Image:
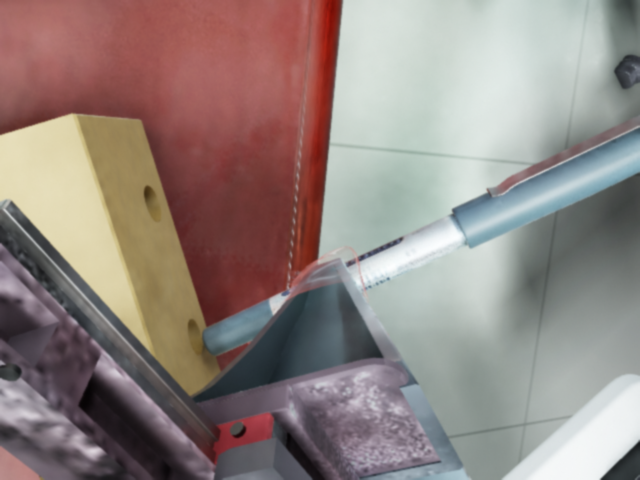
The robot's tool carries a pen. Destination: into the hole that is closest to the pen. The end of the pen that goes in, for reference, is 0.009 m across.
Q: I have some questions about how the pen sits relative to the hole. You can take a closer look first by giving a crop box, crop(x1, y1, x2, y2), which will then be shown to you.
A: crop(170, 270, 320, 420)
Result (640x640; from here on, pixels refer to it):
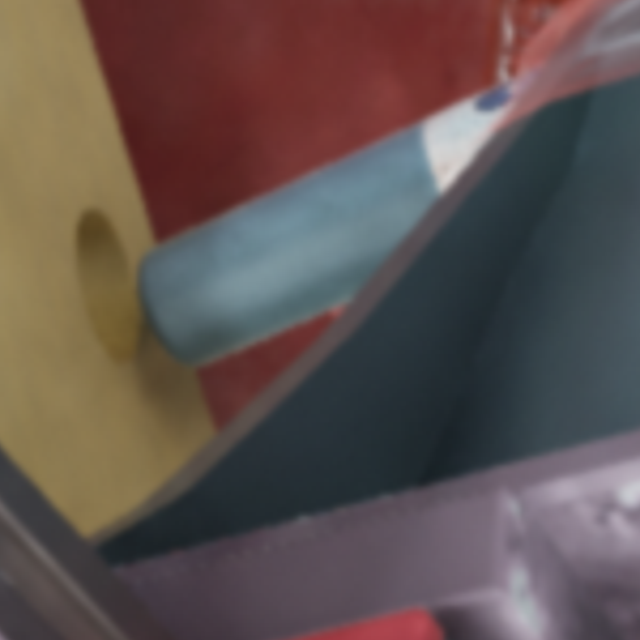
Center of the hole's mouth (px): [108, 285]
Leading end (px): [165, 311]
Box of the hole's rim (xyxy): [75, 207, 138, 365]
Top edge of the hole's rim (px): [89, 207]
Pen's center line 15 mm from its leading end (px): [360, 223]
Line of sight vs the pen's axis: 67 deg
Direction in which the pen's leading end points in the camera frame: [-0.89, 0.42, 0.17]

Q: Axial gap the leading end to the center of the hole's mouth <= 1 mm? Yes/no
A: No
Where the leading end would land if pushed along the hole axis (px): [102, 327]

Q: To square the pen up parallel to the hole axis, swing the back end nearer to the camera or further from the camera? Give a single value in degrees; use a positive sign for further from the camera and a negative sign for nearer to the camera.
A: 5

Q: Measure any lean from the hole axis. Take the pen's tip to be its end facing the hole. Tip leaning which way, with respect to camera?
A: Away from the camera.

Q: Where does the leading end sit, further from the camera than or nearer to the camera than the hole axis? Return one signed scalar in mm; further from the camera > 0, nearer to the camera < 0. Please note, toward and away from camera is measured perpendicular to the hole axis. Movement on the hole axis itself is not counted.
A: -3.0
